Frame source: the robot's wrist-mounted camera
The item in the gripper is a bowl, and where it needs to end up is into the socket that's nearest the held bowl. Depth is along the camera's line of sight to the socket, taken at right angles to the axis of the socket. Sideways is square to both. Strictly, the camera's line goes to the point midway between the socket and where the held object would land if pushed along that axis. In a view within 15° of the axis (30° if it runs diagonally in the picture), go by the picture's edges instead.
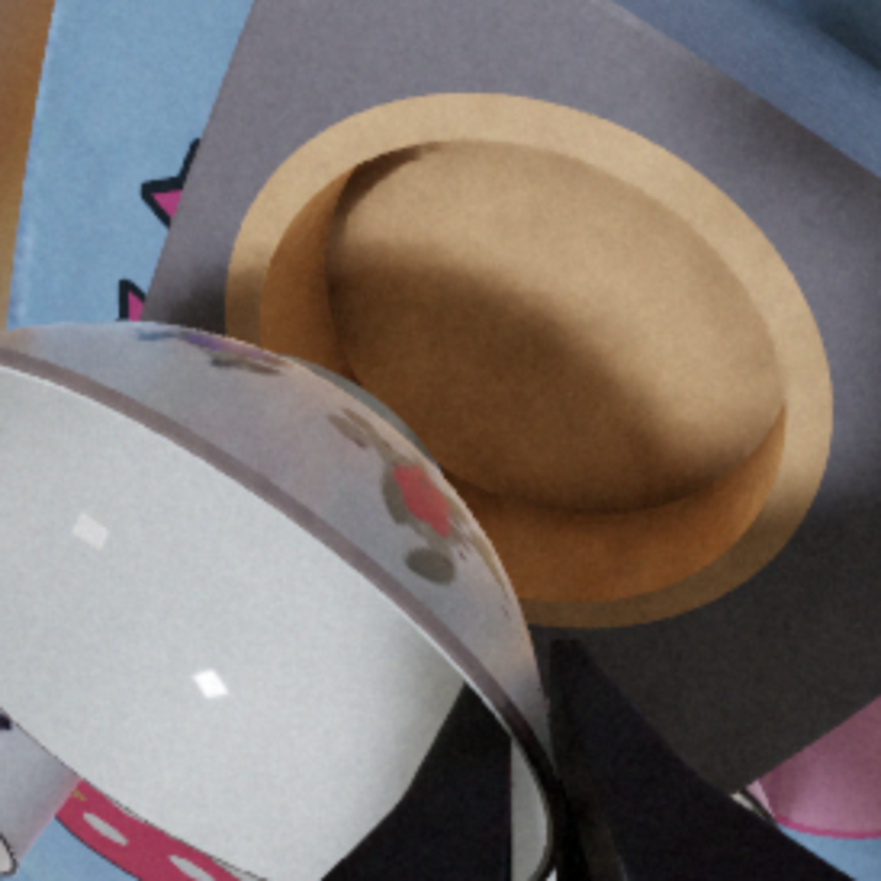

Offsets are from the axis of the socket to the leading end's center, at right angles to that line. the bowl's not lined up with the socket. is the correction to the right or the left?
to the right

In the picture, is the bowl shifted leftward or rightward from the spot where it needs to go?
It's shifted leftward.

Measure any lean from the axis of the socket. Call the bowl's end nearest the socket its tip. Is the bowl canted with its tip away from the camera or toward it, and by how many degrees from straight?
Tip toward the camera, 4.2°
